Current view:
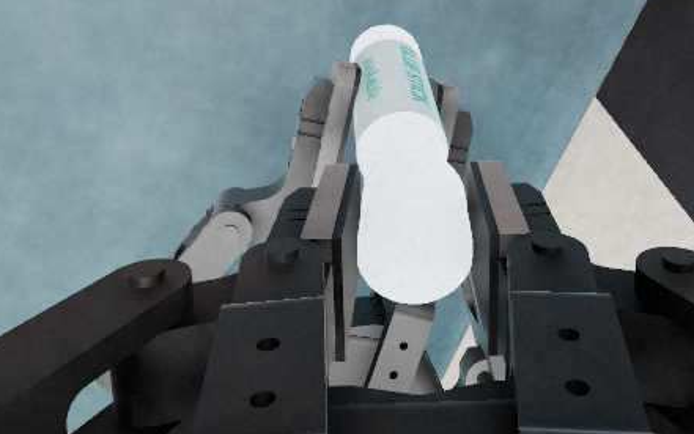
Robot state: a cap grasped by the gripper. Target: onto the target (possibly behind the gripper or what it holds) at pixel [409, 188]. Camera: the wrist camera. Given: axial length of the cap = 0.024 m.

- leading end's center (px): [413, 199]
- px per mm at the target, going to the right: 4.4
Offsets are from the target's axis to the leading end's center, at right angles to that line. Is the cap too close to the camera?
No.
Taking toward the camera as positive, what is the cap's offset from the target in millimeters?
-1.9 mm
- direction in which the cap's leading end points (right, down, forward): [-0.05, -0.28, 0.96]
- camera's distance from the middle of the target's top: 17.4 cm
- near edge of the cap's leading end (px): [405, 152]
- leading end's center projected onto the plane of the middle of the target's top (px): [413, 194]
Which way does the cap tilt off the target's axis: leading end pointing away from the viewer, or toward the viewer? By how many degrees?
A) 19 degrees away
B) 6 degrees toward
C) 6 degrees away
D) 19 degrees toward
C
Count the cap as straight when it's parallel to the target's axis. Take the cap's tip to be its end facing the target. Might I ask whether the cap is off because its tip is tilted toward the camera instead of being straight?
No
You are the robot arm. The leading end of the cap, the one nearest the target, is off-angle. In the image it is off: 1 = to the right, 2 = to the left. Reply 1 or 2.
1
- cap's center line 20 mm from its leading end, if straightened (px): [423, 252]
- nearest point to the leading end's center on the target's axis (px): [409, 192]
